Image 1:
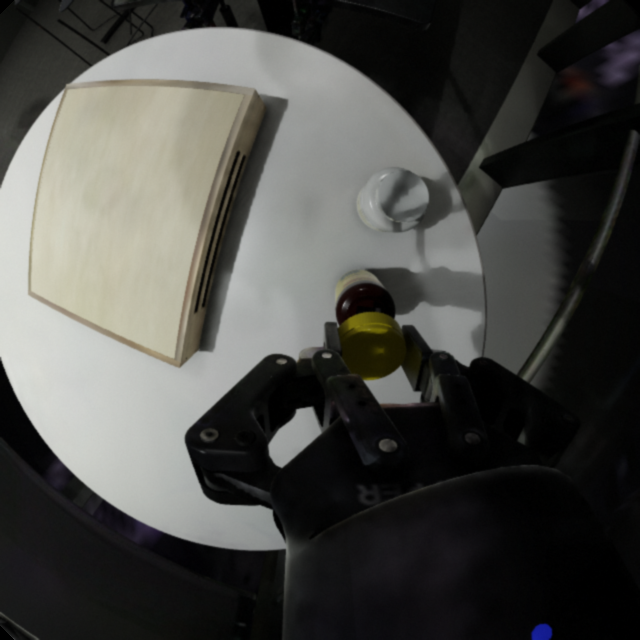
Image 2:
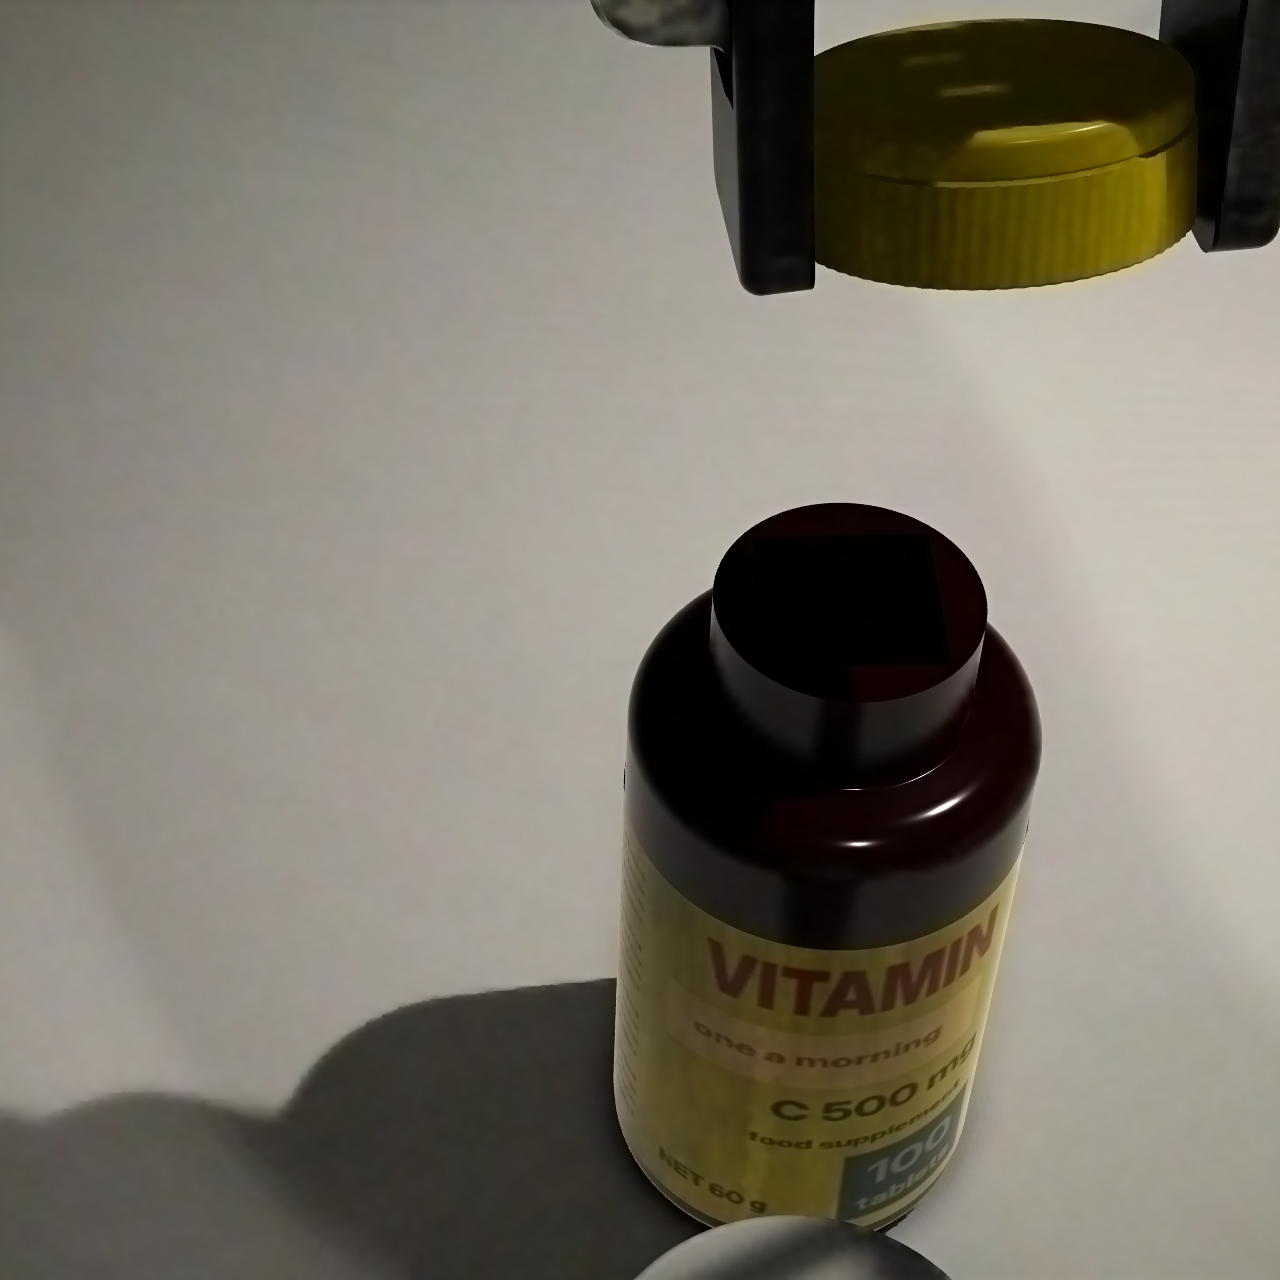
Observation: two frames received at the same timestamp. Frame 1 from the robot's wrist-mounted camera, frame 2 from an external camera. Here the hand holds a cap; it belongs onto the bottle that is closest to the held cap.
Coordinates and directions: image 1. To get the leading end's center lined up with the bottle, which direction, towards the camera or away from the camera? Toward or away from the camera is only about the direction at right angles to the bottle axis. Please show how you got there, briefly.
Image 1: leading end at [368, 339], bottle at [368, 320]
Image 2: leading end at [988, 216], bottle at [850, 599]
Let g be the gap along the axis, d the offset away from image 1's camera, and s the offset to the right in image 1
s ≈ -4.3 mm
In image 1 it looks 10.5 mm out along the axis: 0.31 g + 0.95 d + 0.03 s = 10.5
In image 2 it looks 38.8 mm out along the axis: 0.69 g + 0.58 d - 0.43 s = 38.8
Solving: g = 60.8 mm, d = -8.7 mm
So: away
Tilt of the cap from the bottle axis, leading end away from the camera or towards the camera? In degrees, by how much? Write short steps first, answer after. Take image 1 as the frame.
If it were straight, the cap would be seen about 22° from end-on
It's seen about 41° from end-on
Its tail end leans 41 - 22 = 19° away from the camera, so its leading end points towards the camera
So: towards, 19°
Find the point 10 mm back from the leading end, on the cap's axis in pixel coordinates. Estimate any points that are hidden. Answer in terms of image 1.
[370, 351]
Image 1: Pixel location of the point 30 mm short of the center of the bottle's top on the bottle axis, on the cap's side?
[373, 333]
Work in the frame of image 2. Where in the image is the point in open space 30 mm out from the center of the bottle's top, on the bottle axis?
[873, 408]
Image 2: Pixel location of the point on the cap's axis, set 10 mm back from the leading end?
[987, 117]
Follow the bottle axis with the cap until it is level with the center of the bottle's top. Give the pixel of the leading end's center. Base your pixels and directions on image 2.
[922, 636]
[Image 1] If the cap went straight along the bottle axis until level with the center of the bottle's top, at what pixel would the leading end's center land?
[359, 311]
